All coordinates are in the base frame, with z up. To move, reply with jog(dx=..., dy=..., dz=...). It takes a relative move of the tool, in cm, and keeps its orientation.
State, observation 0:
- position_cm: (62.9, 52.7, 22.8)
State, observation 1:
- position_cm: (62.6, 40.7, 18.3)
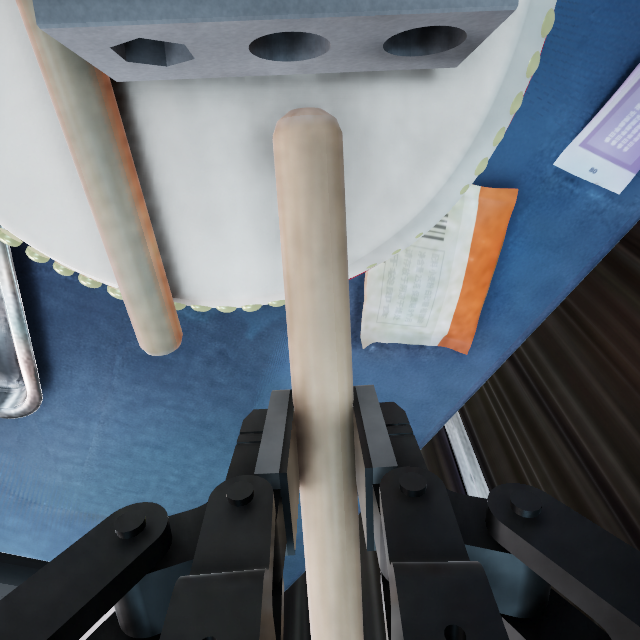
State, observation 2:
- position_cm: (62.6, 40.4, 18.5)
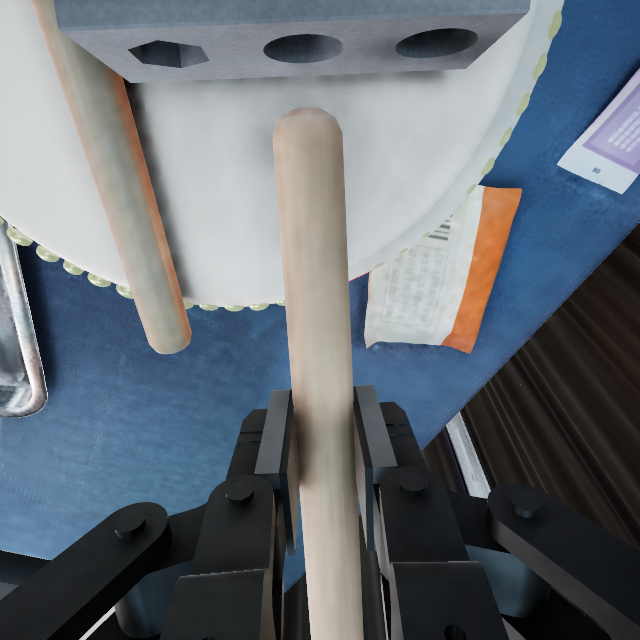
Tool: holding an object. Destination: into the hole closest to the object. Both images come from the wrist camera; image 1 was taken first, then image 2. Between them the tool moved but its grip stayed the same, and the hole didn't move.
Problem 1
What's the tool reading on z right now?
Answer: 18.5

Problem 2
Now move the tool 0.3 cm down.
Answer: jog(dx=0.0, dy=0.0, dz=-0.3)
